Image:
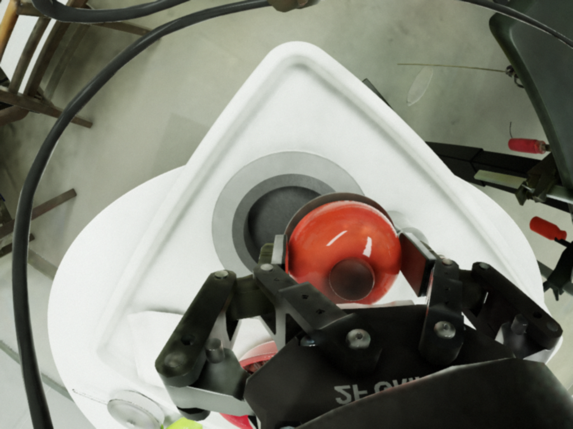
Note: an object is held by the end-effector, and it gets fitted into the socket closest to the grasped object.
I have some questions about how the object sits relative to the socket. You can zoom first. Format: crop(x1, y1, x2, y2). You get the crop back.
crop(150, 99, 480, 429)
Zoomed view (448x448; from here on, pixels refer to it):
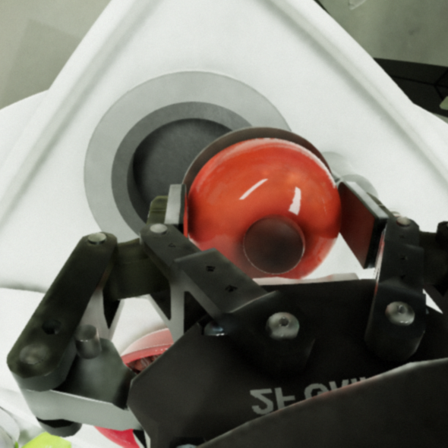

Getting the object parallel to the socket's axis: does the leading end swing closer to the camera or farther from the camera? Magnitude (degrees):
1° farther

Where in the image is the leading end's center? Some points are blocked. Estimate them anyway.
[258, 202]

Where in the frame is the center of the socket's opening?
[192, 183]

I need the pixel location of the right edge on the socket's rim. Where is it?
[257, 167]

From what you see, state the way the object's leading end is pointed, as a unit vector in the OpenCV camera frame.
[0.02, -0.30, 0.95]

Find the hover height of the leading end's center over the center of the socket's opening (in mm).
43.4

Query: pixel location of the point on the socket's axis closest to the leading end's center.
[194, 216]

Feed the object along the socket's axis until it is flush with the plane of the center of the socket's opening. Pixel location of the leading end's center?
[244, 172]
